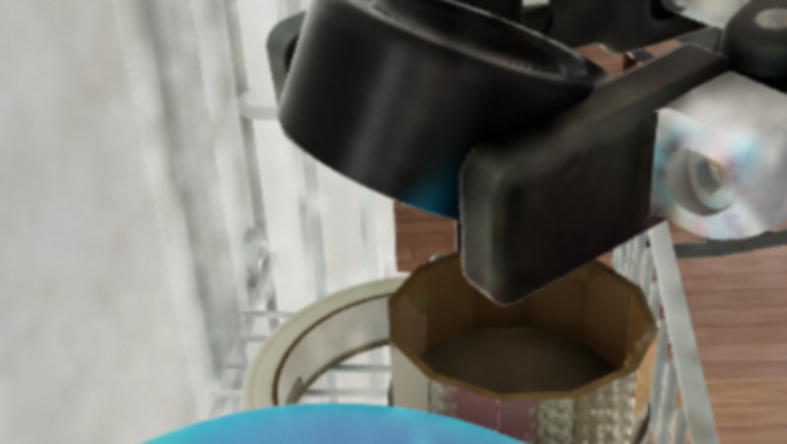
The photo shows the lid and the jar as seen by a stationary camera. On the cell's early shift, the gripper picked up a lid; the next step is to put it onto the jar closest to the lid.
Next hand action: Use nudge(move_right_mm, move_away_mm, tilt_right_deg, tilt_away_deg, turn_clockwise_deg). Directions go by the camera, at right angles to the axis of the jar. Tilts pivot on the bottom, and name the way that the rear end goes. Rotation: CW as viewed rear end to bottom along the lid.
nudge(13.8, -11.5, -22, -12, 0)
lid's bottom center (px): (419, 157)
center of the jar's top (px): (518, 313)
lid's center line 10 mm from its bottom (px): (444, 93)
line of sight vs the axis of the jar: 53°
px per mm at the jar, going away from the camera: 4.2
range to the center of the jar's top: 14.4 cm
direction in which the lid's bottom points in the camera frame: [-0.29, 0.86, 0.43]
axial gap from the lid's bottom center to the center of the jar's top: 19.5 mm
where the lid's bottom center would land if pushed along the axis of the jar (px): (424, 268)
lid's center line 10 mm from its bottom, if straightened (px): (417, 94)
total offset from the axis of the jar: 18.0 mm
